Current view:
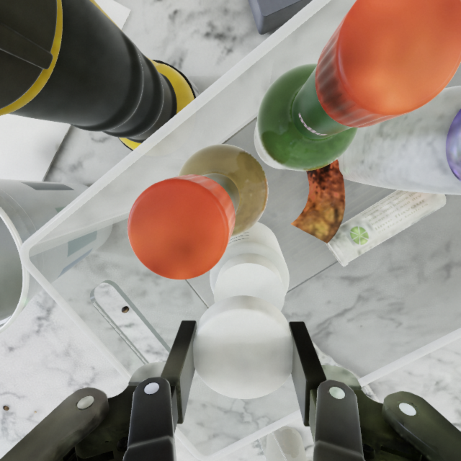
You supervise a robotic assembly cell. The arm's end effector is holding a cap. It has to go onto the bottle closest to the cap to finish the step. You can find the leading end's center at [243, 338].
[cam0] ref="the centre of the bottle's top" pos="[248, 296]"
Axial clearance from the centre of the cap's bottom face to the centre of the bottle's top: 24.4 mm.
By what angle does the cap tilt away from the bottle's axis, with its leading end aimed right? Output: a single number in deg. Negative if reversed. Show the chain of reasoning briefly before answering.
Leading end at [243, 338]
10 mm back along its center line: [243, 351]
If it were straight, that would be at [242, 351]
The difference has a component of 0.7 px right
At about 2.18 px/mm, that's 0.7 / 2.18 = 0.3 mm
Its tail end leans asin(0.3 / 10) = 2° that way, so its leading end points left
Answer: -2
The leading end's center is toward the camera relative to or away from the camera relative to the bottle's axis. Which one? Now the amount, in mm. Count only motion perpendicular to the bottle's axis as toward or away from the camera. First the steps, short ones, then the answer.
Leading end at [243, 338], bottle at [248, 296]
Gap along the axis ≈ 24.4 mm
Pushed straight on, it lands at [244, 312]
Its miss has a component of 16.1 px away from the camera
Scale that way ≈ 1.58 px/mm
Offset = 16.1 / 1.58 = 10.2 mm
Answer: 10.2 mm away
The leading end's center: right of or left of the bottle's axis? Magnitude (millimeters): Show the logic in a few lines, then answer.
Leading end at [243, 338], bottle at [248, 296]
Gap along the axis ≈ 24.4 mm
Pushed straight on, it lands at [244, 312]
Its miss has a component of 4.1 px left
Scale that way ≈ 1.73 px/mm
Offset = 4.1 / 1.73 = 2.4 mm
Answer: 2.4 mm left
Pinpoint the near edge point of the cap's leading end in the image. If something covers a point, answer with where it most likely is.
[244, 294]
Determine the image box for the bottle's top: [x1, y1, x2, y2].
[213, 263, 284, 328]
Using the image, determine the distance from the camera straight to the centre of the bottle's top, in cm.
16.1 cm
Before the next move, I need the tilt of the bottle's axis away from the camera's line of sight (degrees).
27
